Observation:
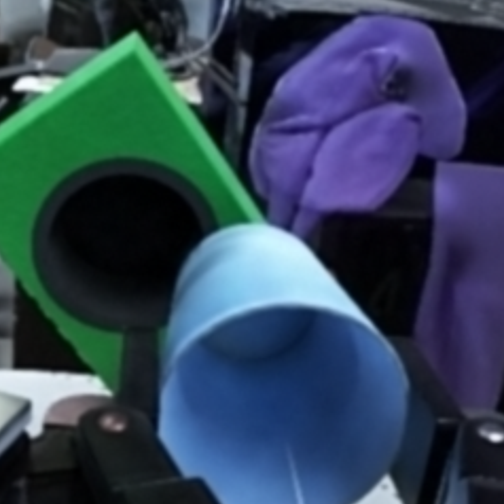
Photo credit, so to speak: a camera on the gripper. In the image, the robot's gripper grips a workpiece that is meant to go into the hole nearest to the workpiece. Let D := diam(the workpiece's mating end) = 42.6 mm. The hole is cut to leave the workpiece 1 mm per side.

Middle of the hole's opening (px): (126,249)
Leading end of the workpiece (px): (249,294)
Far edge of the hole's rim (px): (135,319)
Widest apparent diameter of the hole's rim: 157 px
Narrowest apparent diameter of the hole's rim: 145 px
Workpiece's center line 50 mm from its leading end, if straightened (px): (276,400)
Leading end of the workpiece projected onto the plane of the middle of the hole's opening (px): (238,253)

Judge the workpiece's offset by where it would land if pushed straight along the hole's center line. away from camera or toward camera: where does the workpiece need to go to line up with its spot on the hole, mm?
toward camera, 4.9 mm

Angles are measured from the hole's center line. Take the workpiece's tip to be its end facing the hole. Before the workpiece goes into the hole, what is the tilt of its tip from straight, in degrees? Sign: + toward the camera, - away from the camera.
-4°

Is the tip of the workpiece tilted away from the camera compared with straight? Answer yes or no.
yes

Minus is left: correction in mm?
-31.7 mm

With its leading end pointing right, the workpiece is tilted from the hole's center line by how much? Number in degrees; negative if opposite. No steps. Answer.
1
